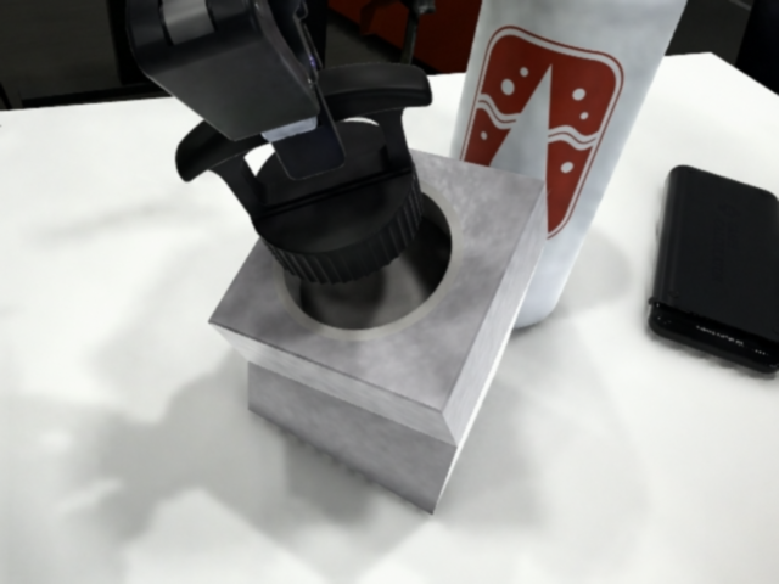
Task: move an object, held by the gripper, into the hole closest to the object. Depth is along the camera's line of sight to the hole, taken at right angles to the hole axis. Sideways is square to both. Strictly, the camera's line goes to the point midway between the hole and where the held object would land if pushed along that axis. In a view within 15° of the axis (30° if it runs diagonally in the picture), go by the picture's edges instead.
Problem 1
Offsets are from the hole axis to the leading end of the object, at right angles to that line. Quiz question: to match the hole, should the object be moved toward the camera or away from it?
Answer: Toward it
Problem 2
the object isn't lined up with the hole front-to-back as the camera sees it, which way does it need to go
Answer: forward, toward the camera
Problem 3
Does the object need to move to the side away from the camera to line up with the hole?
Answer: No
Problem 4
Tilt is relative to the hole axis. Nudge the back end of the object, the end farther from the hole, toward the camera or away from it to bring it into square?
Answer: Toward the camera
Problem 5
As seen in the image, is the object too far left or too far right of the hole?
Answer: Too far left
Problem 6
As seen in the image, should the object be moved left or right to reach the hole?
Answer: Right
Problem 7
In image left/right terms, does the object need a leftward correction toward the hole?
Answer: No
